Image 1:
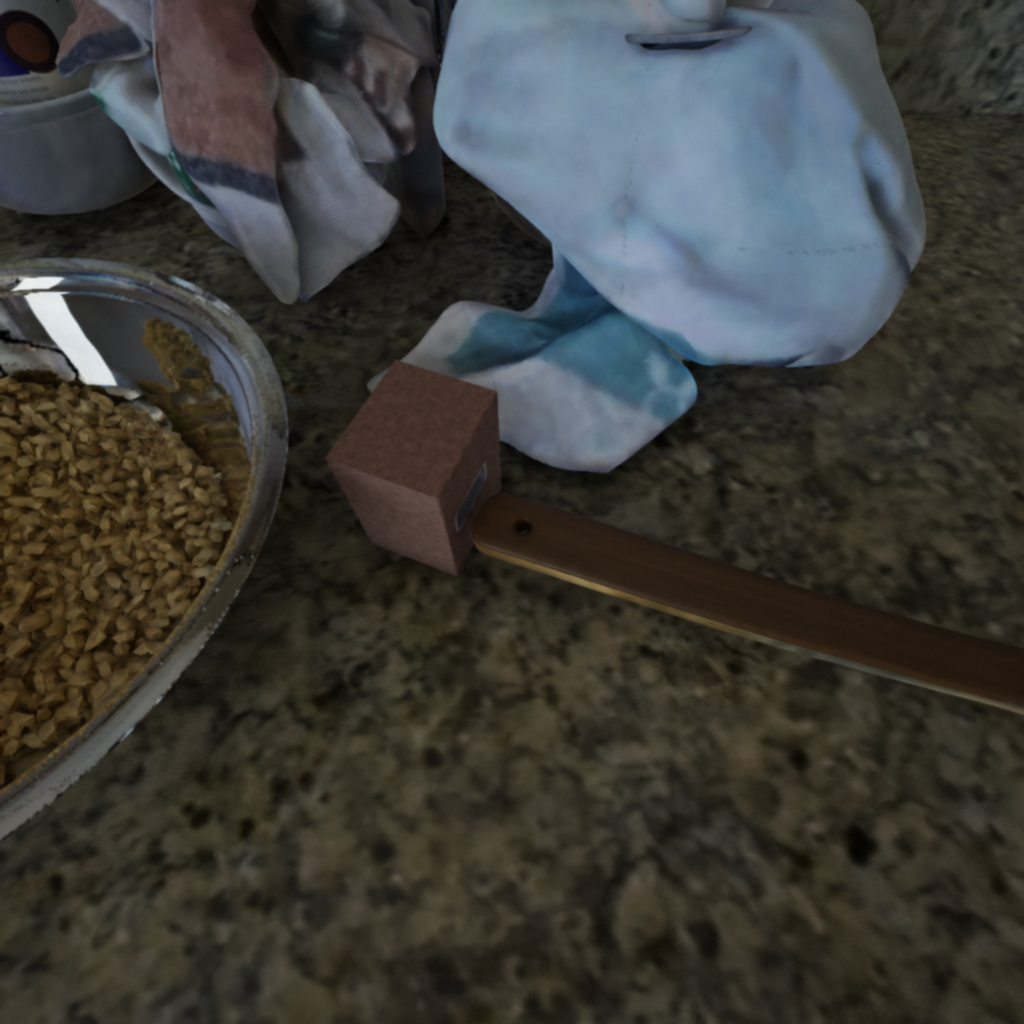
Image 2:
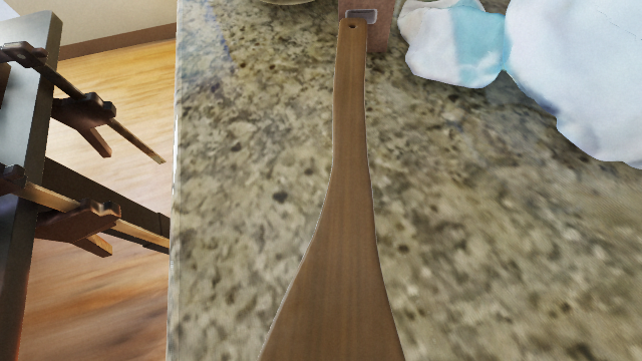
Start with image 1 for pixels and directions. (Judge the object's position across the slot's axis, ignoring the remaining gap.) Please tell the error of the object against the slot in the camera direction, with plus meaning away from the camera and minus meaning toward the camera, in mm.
-2 mm

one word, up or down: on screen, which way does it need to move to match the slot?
up

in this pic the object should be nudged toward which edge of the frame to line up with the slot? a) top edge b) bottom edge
a

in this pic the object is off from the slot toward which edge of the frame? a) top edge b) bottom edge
b

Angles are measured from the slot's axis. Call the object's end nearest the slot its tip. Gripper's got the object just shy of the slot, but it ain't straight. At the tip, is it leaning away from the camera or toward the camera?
Away

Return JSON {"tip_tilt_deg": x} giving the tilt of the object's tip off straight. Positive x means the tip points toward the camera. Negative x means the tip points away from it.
{"tip_tilt_deg": -6}

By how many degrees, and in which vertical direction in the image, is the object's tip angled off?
2° down
